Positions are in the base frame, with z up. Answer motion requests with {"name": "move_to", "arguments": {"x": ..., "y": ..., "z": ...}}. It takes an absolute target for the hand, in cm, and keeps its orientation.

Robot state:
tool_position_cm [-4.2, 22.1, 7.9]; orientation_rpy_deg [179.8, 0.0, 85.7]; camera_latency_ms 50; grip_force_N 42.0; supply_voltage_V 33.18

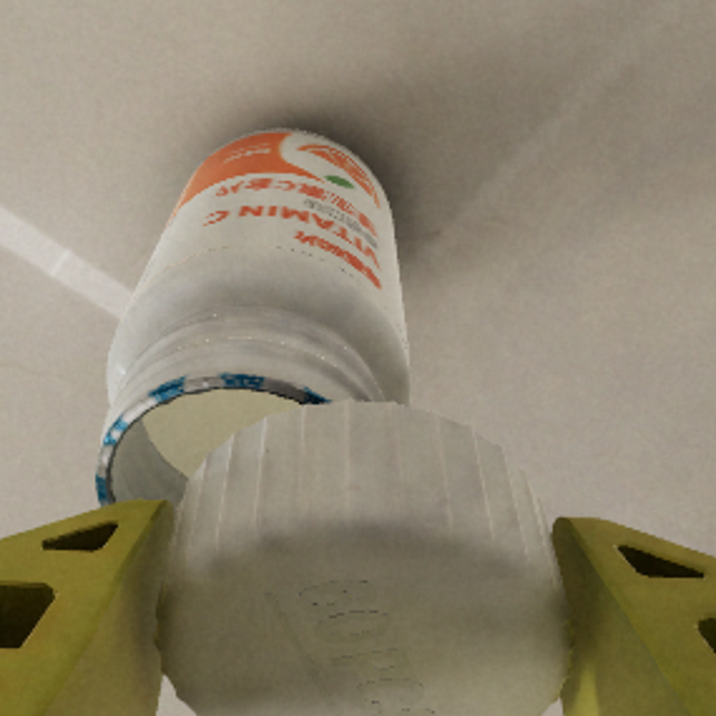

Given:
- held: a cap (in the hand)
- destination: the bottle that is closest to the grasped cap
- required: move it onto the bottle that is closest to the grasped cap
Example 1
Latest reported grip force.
42.0 N
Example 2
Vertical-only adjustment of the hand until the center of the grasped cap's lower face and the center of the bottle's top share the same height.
{"name": "move_to", "arguments": {"x": -4.2, "y": 22.1, "z": 7.5}}
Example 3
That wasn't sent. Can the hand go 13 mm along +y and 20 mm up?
{"name": "move_to", "arguments": {"x": -4.2, "y": 23.4, "z": 9.9}}
